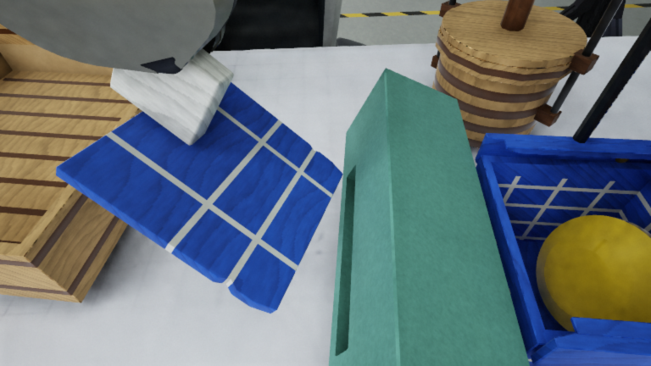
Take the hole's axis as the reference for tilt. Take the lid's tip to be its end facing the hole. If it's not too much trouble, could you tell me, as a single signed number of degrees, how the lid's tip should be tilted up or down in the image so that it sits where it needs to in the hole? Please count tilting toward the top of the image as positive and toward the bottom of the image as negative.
+19.0°
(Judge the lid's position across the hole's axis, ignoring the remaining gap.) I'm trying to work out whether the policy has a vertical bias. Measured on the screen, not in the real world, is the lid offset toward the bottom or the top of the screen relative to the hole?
Top
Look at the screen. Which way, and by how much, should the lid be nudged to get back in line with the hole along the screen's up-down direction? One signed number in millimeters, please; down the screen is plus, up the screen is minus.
+1 mm
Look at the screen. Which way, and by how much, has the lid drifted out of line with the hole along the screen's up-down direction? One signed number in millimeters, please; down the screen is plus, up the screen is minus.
-1 mm
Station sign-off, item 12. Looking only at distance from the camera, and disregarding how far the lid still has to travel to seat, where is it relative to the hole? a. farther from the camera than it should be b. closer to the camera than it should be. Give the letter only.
b
